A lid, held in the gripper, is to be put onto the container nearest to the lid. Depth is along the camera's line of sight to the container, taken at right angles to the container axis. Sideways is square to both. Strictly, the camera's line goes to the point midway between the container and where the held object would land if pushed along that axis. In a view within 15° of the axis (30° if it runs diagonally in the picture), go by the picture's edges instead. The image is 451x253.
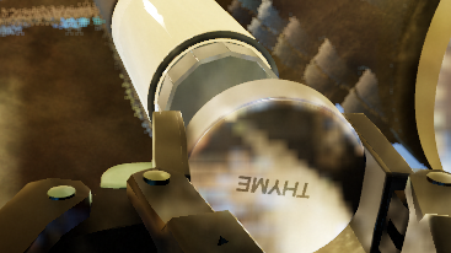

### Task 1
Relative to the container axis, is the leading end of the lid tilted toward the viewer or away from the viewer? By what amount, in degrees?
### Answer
Away, 9°
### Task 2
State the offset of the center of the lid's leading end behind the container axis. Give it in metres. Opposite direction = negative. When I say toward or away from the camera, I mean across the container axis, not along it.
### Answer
-0.0040
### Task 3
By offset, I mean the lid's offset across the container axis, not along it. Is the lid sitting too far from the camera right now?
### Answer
No
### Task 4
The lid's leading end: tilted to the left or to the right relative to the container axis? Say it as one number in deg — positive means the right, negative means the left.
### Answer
5
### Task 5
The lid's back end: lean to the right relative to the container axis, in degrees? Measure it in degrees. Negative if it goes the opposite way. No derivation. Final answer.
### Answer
-5
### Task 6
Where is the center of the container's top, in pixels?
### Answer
(224,111)
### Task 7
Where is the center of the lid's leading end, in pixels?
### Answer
(263,162)
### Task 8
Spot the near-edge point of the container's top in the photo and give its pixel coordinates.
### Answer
(191,65)
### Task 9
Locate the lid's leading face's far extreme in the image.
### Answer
(306,224)
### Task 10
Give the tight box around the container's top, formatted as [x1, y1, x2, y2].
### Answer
[163, 51, 283, 165]
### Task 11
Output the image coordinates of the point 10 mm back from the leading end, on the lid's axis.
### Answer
(271,181)
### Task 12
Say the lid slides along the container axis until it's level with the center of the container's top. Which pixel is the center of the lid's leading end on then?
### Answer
(218,100)
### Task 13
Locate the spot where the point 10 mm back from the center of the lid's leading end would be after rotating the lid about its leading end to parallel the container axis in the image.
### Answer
(278,183)
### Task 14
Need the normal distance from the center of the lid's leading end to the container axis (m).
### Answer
0.0041 m
